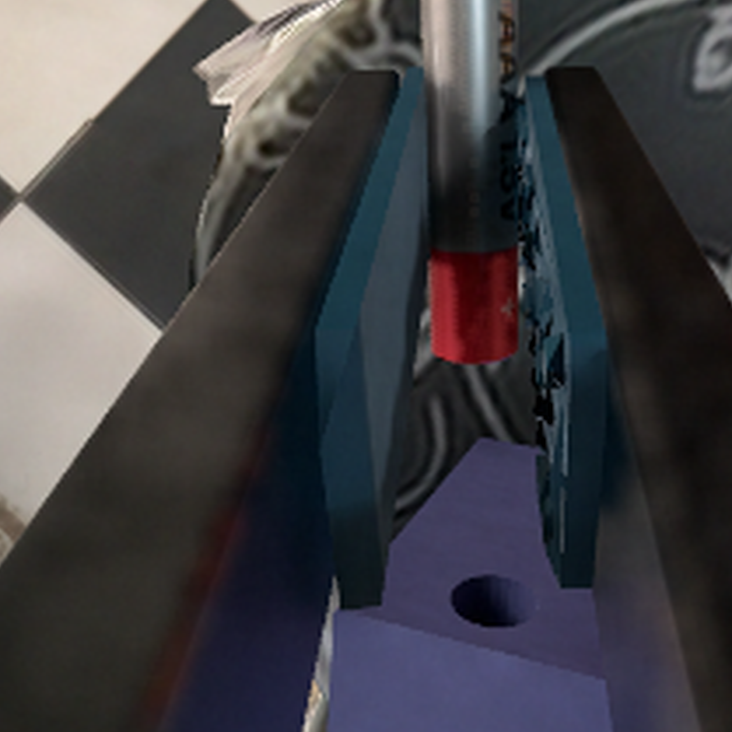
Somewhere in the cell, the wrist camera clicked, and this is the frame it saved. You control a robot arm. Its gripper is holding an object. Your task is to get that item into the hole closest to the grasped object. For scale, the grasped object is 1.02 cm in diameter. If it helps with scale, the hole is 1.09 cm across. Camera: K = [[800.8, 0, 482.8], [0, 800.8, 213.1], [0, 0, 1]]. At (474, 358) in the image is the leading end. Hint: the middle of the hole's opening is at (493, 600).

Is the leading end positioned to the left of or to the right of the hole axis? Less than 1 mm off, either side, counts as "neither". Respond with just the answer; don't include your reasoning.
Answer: left

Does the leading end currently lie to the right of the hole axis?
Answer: no
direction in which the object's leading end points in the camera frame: [0.01, 0.98, 0.19]
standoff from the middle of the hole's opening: 3.13 cm

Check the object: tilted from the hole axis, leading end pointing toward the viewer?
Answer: no

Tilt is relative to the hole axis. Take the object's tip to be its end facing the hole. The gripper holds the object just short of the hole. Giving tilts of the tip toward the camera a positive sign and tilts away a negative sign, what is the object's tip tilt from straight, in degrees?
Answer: -5°
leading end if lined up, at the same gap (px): (511, 356)

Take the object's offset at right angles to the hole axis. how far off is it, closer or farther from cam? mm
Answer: closer, 2.1 mm
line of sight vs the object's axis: 69°
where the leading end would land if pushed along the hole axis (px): (458, 607)
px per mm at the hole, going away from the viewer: 4.8

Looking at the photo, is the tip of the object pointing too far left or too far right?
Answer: It's pointing too far right.

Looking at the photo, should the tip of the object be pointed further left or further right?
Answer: It should be pointed further left.
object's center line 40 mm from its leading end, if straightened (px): (498, 10)
